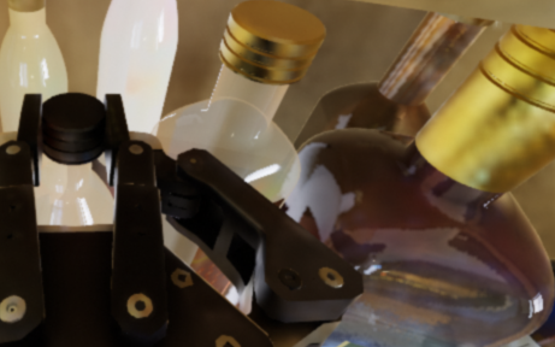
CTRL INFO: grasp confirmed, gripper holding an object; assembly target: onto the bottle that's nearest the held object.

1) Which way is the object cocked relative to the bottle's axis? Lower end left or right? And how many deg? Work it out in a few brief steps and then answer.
Lower end at (73, 143)
10 mm back along its center line: (73, 126)
If it were straight, that would be at (73, 127)
The difference has a component of 0.3 px left
At about 2.27 px/mm, that's 0.3 / 2.27 = 0.1 mm
Its back end leans asin(0.1 / 10) = 1° that way, so its lower end points right
Final answer: 1° right
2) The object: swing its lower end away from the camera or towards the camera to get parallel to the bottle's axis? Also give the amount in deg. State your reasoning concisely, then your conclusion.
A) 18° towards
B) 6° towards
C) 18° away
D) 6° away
Lower end at (73, 143)
10 mm back along its center line: (73, 126)
If it were straight, that would be at (73, 127)
The difference has a component of 1.8 px away from the camera
At about 1.57 px/mm, that's 1.8 / 1.57 = 1.1 mm
Its back end leans asin(1.1 / 10) = 6° that way, so its lower end points towards the camera
Final answer: D
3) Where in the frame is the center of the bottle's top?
(65, 151)
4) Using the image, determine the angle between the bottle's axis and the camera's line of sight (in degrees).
42
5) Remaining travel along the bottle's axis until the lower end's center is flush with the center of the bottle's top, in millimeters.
3.6 mm
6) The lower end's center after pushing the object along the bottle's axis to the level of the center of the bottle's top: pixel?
(73, 148)
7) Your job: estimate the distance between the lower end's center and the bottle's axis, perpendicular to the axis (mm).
3.9
